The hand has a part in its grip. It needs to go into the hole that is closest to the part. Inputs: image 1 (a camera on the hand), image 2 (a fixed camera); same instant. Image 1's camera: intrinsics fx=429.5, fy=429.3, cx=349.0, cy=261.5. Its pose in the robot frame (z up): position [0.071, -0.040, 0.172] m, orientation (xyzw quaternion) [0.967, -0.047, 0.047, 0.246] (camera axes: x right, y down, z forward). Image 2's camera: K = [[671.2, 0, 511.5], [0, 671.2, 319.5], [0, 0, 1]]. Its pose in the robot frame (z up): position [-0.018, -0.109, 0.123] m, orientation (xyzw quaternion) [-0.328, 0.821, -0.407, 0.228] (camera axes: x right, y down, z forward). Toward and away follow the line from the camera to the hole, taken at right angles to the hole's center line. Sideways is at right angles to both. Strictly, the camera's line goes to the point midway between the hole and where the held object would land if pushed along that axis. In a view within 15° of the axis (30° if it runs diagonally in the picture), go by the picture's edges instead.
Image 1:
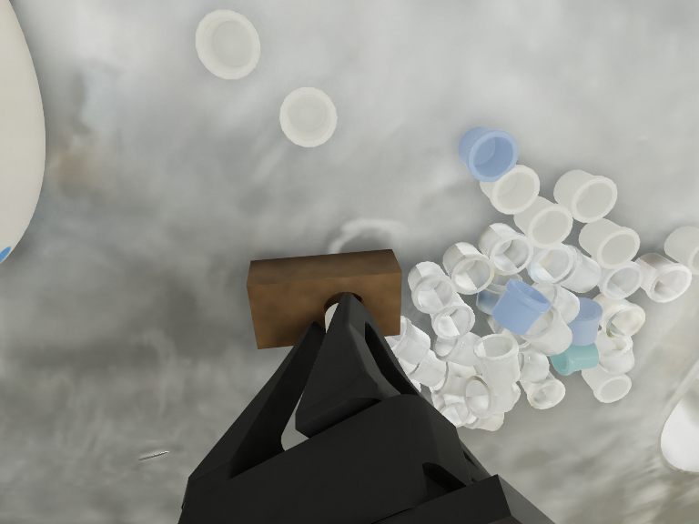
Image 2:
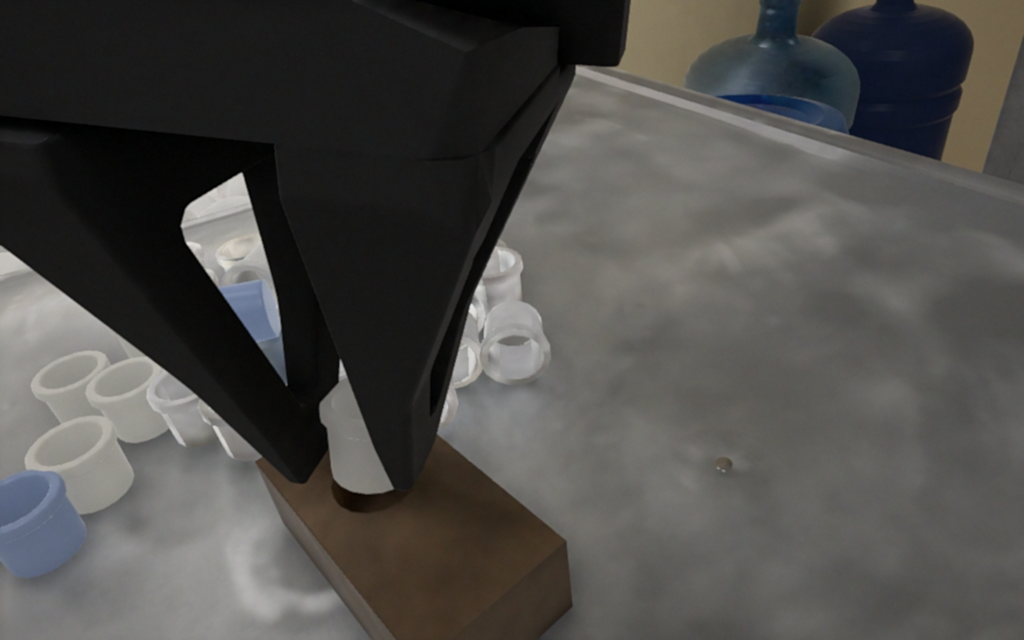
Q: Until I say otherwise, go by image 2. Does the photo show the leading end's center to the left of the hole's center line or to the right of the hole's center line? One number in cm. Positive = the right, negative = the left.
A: 0.04
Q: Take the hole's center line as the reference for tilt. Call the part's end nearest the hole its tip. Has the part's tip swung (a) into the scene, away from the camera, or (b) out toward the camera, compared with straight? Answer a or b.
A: b
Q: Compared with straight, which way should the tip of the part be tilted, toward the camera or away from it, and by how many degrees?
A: Away from the camera, 5°
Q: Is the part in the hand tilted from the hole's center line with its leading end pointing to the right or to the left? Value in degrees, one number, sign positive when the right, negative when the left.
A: -12
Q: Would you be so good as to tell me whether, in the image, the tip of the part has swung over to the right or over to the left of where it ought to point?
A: It has swung 12° over to the left.
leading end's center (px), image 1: [344, 314]
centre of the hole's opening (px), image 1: [344, 309]
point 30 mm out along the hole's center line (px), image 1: [353, 356]
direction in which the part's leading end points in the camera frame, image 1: [-0.14, -0.66, 0.74]
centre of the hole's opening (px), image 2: [375, 477]
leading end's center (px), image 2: [374, 468]
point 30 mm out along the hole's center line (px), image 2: [338, 364]
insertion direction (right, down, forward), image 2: [0.11, 0.82, 0.56]
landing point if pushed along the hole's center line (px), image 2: [377, 477]
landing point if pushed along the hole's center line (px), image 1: [343, 310]
